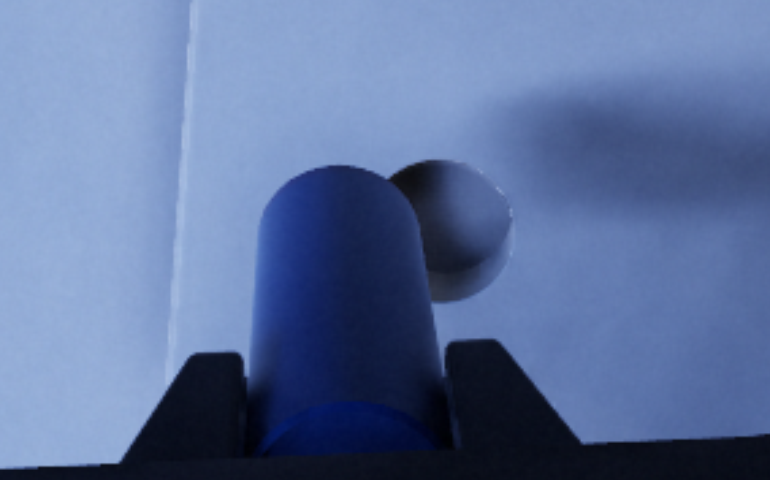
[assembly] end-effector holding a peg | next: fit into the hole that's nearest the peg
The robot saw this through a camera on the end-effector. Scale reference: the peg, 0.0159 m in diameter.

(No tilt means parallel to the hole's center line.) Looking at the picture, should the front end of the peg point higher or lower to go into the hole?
lower
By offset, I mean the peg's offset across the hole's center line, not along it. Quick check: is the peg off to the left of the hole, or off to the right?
It's off to the left.
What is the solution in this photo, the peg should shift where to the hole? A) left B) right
B
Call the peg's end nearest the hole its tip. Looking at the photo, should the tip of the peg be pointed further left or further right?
It should be pointed further right.
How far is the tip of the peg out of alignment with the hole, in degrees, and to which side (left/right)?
7 degrees, left
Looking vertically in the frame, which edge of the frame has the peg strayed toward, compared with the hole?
The top edge
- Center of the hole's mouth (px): (439, 231)
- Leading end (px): (338, 239)
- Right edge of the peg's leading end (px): (420, 238)
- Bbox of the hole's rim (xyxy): [367, 160, 512, 302]
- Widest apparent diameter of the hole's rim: 146 px
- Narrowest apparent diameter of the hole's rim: 142 px
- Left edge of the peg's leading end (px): (257, 240)
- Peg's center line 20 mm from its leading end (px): (342, 328)
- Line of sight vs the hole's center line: 13 degrees
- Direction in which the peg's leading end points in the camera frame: [0.03, -0.33, 0.94]
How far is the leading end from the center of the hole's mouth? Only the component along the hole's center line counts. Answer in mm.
Can't tell exactly when looking along the axis: about 16 to 37 mm. A look from the side would help.
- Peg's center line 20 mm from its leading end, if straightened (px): (315, 292)
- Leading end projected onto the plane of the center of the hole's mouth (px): (365, 176)
